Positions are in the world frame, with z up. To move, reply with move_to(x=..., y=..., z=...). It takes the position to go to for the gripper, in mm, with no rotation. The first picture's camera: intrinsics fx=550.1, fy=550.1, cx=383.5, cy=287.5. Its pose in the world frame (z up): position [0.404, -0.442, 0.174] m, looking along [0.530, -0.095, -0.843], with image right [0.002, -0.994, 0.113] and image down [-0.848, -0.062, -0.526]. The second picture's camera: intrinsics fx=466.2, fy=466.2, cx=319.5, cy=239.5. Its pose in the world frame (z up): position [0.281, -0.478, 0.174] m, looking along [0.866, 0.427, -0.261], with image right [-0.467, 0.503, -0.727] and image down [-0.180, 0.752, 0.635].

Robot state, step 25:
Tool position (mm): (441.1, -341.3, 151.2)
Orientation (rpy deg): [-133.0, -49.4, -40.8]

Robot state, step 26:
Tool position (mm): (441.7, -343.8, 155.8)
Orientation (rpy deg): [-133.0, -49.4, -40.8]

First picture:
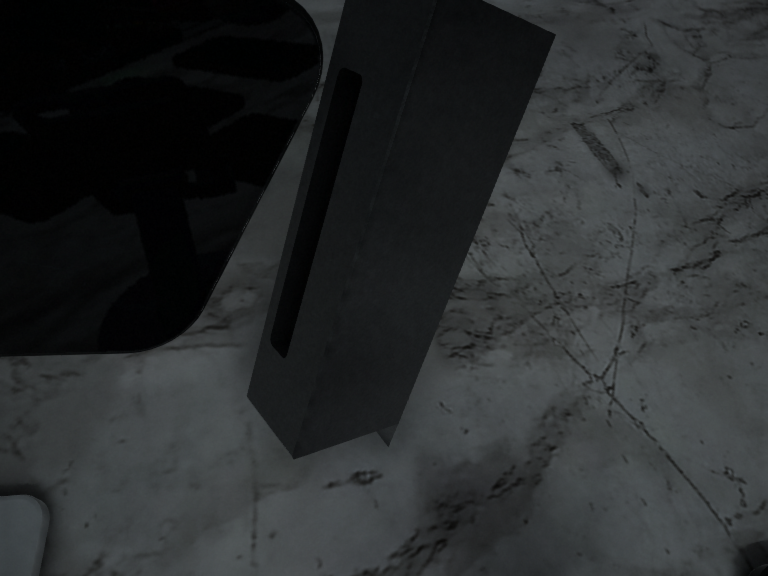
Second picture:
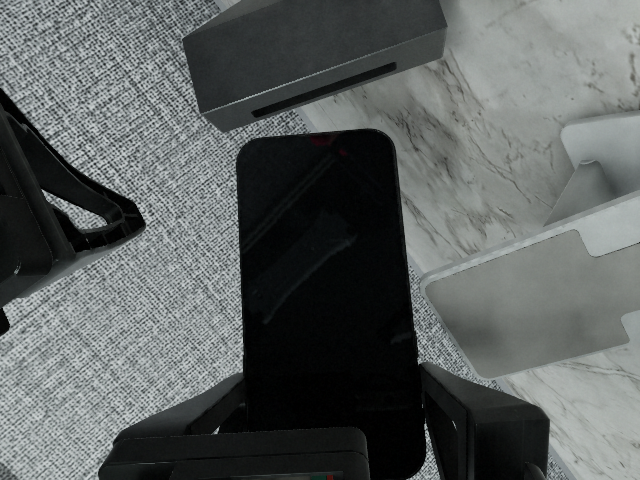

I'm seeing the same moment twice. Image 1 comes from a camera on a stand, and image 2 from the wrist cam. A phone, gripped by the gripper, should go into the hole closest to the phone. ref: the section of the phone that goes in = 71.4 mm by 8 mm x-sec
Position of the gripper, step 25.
(441.1, -341.3, 151.2)

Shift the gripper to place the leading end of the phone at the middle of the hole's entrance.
move_to(x=453.1, y=-354.8, z=135.1)

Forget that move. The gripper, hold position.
move_to(x=441.7, y=-343.8, z=155.8)
